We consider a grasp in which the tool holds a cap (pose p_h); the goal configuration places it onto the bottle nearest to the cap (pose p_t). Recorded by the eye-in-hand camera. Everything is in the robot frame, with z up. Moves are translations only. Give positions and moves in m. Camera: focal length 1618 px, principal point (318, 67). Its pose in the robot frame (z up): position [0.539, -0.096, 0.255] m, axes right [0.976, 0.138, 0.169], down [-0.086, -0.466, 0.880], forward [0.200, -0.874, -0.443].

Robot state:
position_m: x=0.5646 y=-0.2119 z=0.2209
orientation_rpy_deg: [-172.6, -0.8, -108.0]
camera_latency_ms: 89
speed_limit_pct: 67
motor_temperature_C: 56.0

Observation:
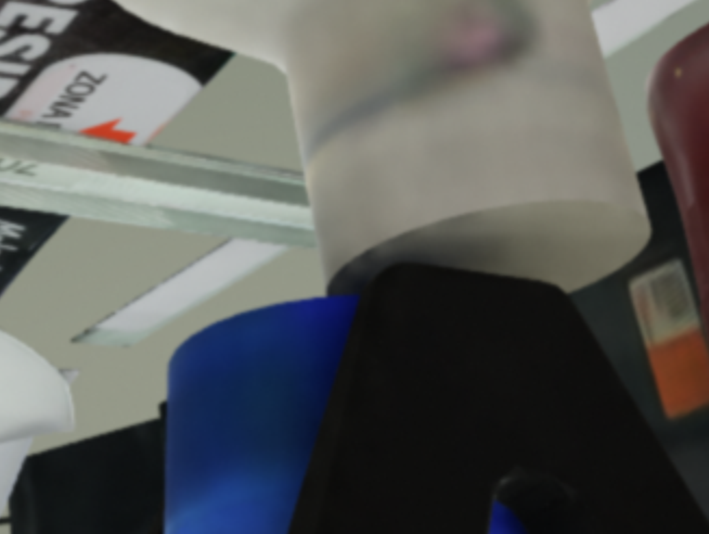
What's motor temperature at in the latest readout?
56.0 C
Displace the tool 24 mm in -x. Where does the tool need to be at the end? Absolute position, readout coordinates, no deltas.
x=0.5406 y=-0.2119 z=0.2209
